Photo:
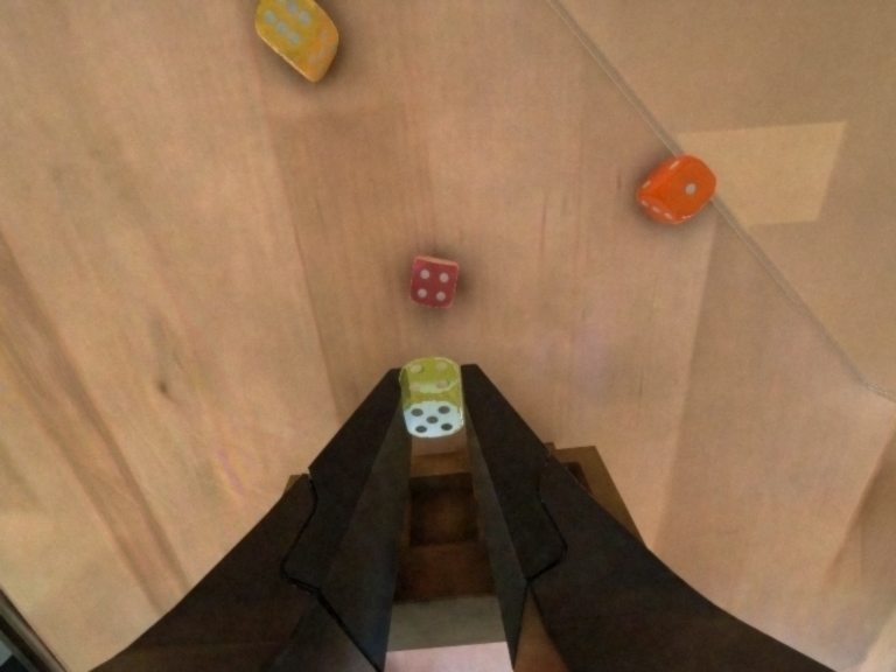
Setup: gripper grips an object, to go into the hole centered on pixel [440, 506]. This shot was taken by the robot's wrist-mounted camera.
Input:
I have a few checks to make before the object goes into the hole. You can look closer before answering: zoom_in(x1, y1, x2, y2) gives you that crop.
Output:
zoom_in(320, 320, 600, 600)
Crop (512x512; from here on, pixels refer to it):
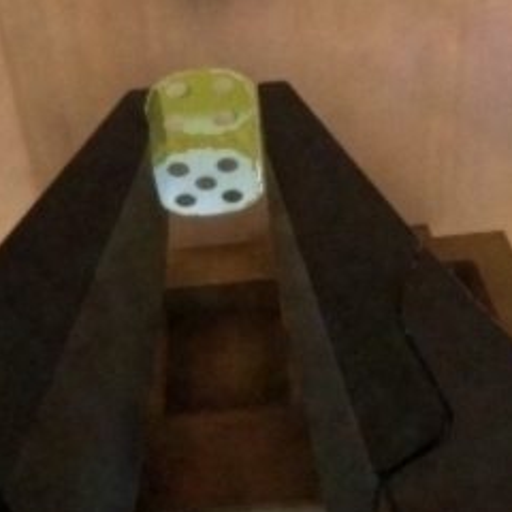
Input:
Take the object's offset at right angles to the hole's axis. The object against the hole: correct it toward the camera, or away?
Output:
toward the camera
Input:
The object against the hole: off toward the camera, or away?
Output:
away
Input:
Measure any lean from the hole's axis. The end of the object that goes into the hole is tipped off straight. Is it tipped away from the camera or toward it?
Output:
away
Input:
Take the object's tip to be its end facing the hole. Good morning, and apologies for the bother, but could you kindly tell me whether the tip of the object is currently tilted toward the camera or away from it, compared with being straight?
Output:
Away
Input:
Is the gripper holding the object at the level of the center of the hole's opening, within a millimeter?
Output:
no
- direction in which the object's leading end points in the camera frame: [0.10, 0.79, 0.60]
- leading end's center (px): [212, 174]
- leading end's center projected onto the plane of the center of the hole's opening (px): [227, 261]
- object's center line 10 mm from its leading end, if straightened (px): [203, 120]
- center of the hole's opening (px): [220, 341]
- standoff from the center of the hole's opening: 1.9 cm
